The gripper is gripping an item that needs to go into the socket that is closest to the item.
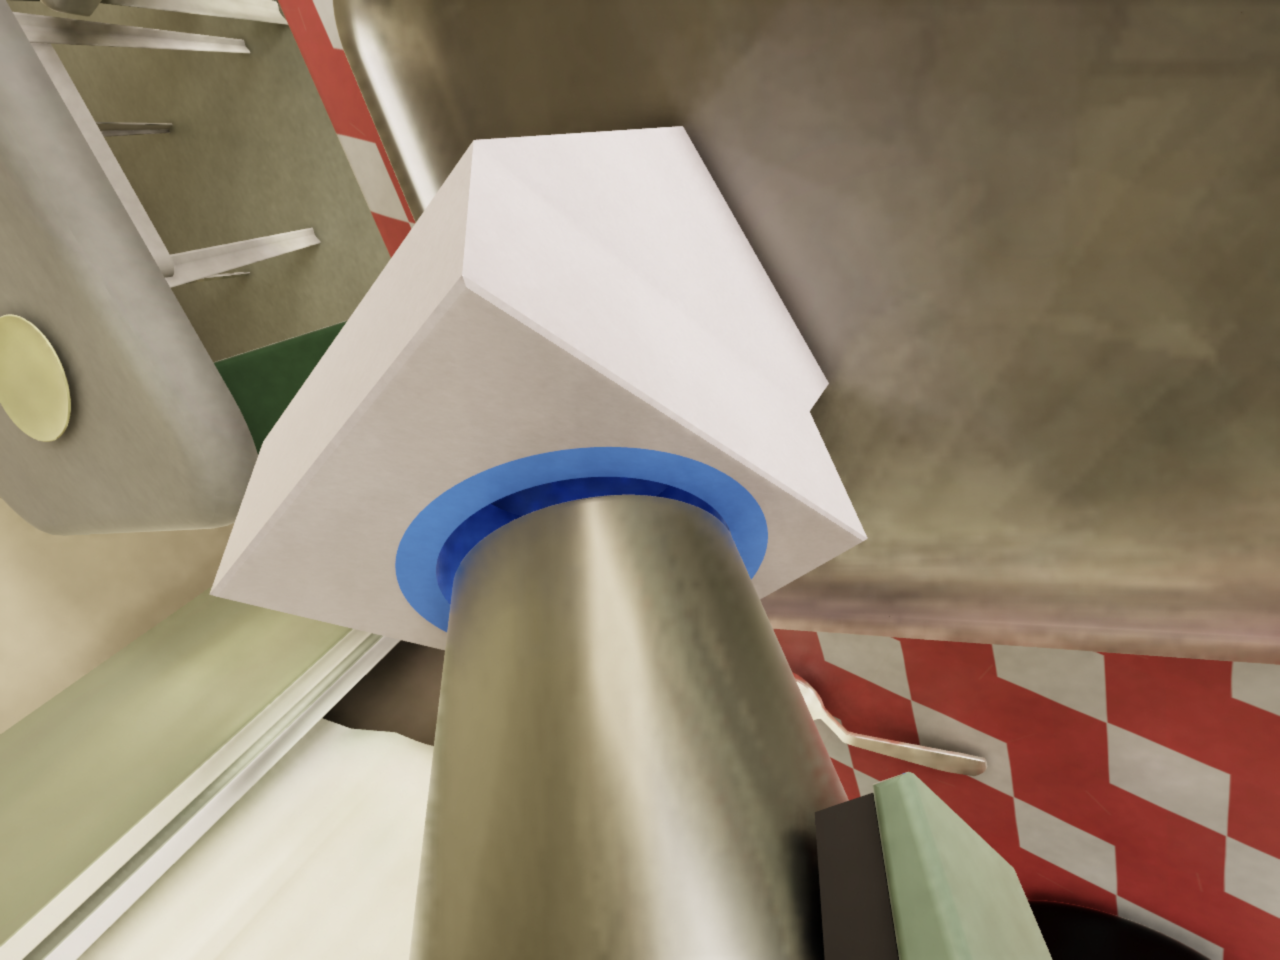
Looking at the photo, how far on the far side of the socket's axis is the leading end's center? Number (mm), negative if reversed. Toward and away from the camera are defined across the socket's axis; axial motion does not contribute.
-10.1
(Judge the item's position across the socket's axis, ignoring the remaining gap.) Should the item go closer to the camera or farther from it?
Farther
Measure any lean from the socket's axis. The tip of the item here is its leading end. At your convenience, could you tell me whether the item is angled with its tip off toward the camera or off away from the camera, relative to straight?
Toward
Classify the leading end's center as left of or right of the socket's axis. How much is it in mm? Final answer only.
1.7 mm right
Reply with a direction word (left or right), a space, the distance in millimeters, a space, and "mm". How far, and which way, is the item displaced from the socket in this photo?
right 1.7 mm
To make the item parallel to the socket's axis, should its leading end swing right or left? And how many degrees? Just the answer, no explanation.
2 degrees right
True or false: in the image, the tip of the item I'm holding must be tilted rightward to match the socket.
True
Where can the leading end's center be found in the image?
(598, 578)
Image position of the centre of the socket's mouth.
(589, 572)
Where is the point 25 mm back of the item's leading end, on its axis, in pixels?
(618, 707)
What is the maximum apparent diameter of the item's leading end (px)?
285
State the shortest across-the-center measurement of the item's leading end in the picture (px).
142
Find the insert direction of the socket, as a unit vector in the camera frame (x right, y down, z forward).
[-0.14, -0.76, 0.64]
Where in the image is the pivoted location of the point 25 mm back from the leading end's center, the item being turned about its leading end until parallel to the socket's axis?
(612, 706)
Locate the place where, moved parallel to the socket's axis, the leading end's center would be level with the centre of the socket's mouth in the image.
(594, 545)
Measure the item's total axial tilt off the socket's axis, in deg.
3
